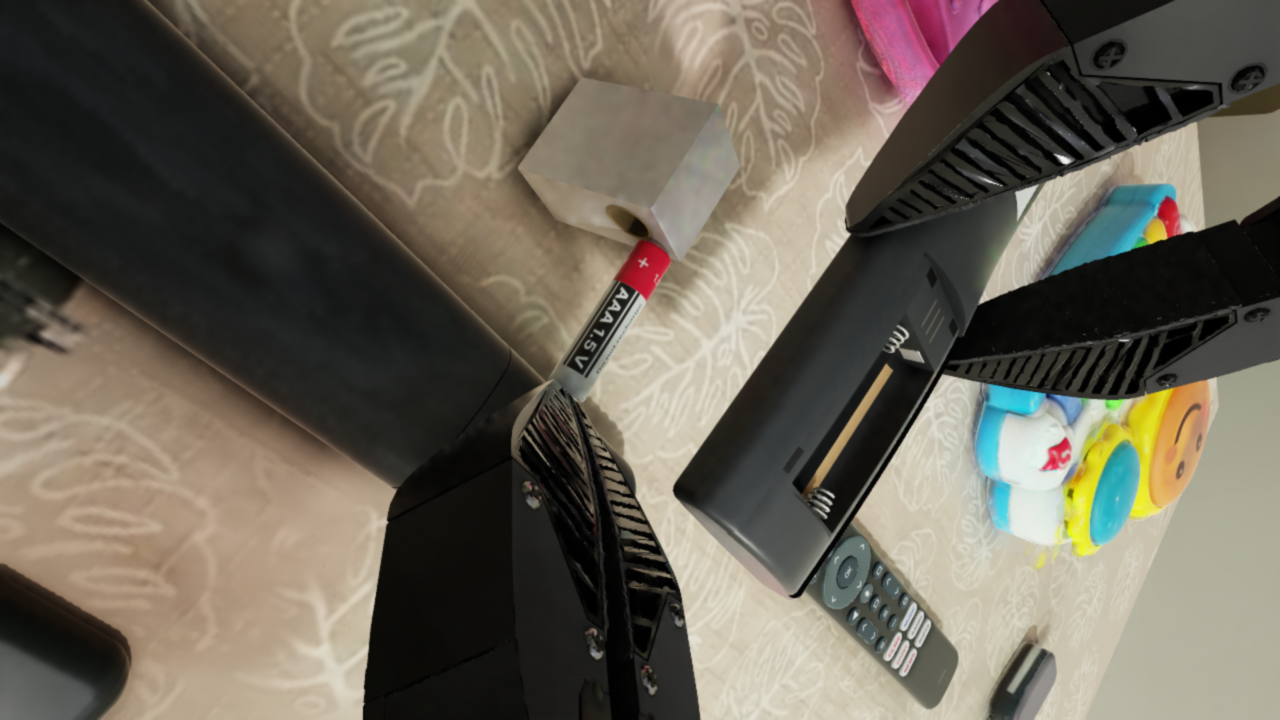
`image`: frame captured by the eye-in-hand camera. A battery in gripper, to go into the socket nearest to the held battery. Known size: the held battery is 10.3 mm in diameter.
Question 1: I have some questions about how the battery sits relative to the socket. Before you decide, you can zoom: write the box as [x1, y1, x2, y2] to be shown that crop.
[570, 160, 770, 360]
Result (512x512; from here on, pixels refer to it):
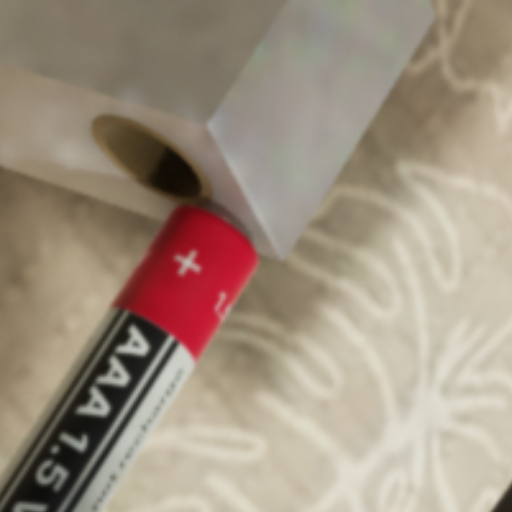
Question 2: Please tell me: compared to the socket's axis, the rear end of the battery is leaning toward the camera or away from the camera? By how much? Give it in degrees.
0 degrees
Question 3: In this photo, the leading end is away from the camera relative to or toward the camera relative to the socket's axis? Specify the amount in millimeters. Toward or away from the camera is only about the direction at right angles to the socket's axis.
away, 3.0 mm
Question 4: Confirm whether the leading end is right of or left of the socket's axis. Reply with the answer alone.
right
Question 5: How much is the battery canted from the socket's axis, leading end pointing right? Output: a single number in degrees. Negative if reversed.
0
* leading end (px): [222, 225]
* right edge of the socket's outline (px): [200, 193]
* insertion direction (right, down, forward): [0.51, -0.83, 0.22]
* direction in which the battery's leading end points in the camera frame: [0.51, -0.83, 0.22]
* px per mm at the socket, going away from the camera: 3.8
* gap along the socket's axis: 0.3 mm
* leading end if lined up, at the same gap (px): [150, 164]
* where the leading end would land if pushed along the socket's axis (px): [224, 222]
